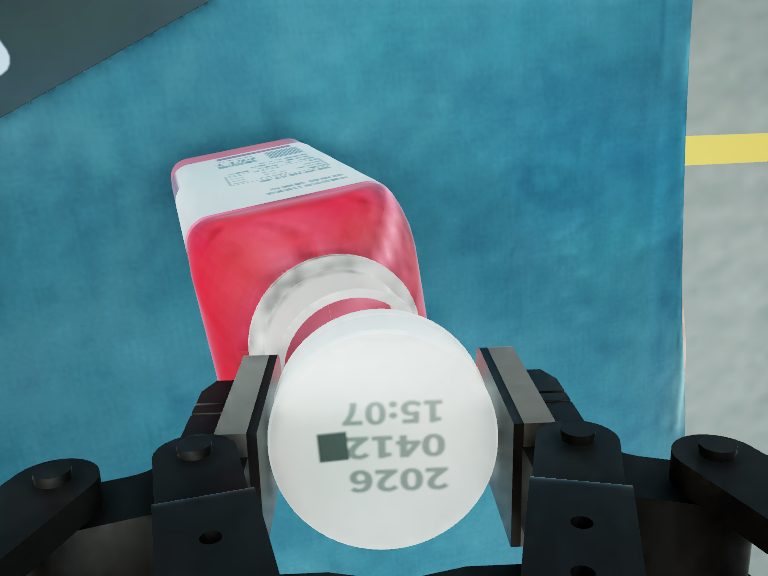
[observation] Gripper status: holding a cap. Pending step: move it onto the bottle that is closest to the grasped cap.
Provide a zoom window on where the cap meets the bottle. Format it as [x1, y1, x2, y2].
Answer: [180, 216, 540, 576]
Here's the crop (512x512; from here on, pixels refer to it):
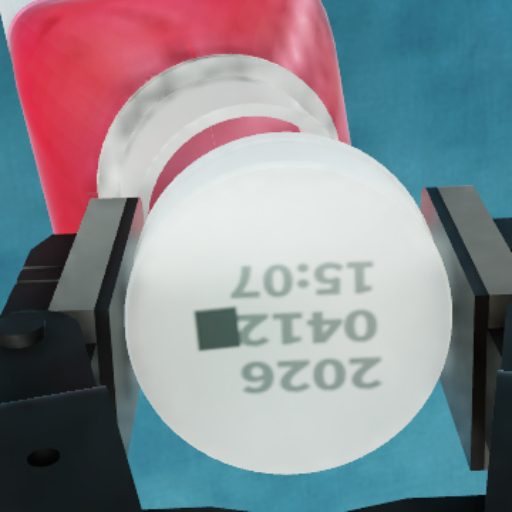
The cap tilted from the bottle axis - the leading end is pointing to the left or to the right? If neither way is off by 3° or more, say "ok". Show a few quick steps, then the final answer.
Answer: Leading end at (285, 279)
10 mm back along its center line: (287, 305)
If it were straight, that would be at (307, 311)
The difference has a component of 18.8 px to the left
At about 7.73 px/mm, that's 18.8 / 7.73 = 2.4 mm
Its tail end leans asin(2.4 / 10) = 14° that way, so its leading end points to the right
Answer: right
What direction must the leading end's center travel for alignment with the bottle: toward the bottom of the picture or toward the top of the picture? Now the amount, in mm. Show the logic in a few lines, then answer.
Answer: Leading end at (285, 279), bottle at (248, 213)
Gap along the axis ≈ 18.9 mm
Pushed straight on, it lands at (250, 227)
Its miss has a component of 14.4 px toward the bottom of the picture
Scale that way ≈ 6.29 px/mm
Offset = 14.4 / 6.29 = 2.3 mm
Answer: 2.3 mm up
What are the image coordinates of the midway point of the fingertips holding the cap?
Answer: (285, 272)
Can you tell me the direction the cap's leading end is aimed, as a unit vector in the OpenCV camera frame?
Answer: [-0.03, -0.17, 0.98]
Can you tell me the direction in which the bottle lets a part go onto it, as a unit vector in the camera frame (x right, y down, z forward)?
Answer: [-0.28, -0.26, 0.92]
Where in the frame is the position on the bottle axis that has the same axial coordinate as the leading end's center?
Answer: (282, 263)
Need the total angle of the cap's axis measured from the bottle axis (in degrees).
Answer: 15
